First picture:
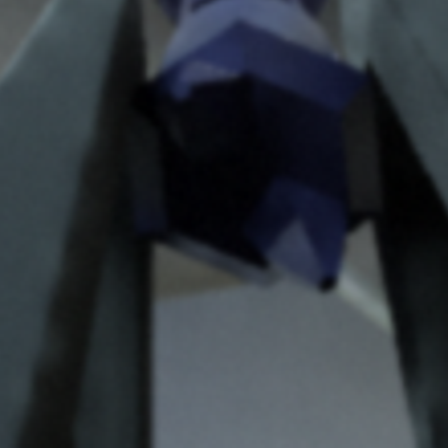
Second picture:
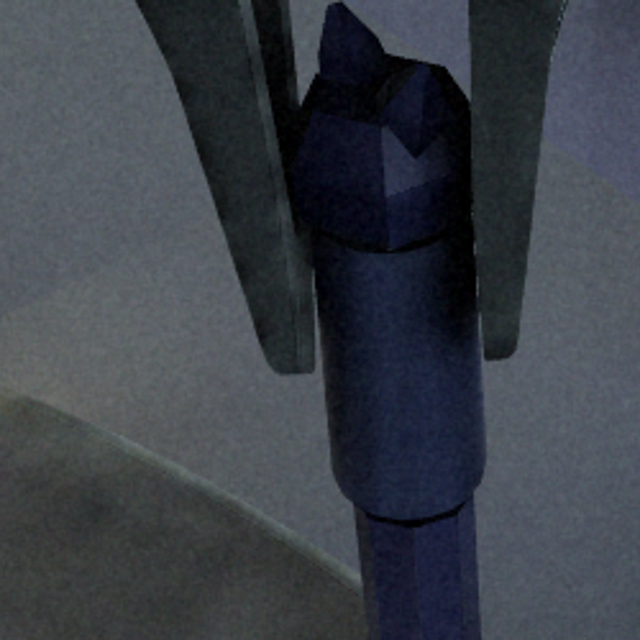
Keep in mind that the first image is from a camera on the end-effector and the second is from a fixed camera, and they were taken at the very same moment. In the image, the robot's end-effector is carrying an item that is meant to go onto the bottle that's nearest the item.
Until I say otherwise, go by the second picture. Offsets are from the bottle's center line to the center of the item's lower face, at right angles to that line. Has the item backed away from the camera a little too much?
Yes
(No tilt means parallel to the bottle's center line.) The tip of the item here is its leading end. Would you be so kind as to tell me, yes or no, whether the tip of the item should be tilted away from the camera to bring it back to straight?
No
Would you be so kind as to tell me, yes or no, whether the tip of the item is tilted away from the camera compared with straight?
Yes
